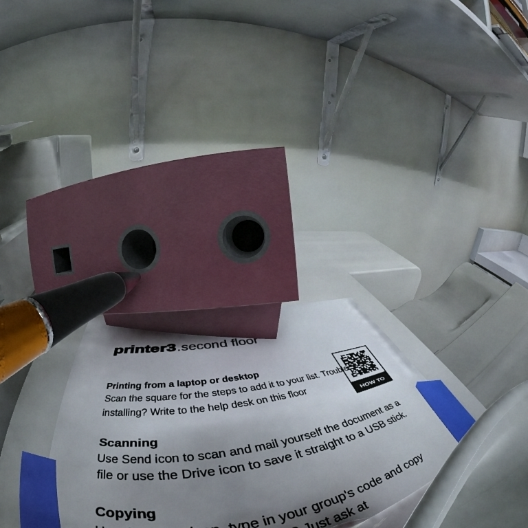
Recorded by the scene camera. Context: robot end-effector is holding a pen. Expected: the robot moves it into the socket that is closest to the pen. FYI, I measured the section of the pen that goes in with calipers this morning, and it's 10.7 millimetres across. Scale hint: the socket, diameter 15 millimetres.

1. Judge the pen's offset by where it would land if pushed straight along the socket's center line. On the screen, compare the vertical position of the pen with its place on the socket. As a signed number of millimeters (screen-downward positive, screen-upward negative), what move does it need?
-10 mm

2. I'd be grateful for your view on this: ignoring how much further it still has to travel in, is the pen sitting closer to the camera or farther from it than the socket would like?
farther

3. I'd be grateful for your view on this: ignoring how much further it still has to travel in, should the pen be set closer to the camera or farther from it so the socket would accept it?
closer
